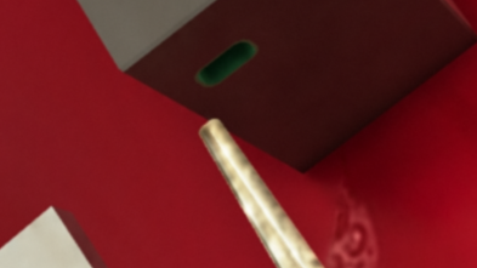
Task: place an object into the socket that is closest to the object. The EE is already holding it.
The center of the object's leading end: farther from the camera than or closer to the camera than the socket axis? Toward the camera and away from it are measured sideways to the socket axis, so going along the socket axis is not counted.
Closer
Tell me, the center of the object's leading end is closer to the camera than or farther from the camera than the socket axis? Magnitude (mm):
Closer, 3.1 mm
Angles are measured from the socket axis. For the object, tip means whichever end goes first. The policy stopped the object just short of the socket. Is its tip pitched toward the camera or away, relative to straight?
Its tip is pitched away from the camera.
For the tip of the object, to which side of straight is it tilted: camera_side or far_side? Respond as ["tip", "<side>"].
["tip", "far_side"]
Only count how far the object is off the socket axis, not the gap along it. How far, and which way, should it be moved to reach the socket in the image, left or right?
6.3 mm right
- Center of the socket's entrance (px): (226, 63)
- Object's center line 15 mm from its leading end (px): (262, 209)
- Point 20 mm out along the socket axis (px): (301, 180)
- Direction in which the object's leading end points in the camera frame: [-0.54, -0.72, 0.43]
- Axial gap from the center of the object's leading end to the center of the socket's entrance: 8.0 mm
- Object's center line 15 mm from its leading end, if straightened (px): (264, 216)
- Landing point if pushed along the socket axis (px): (178, 78)
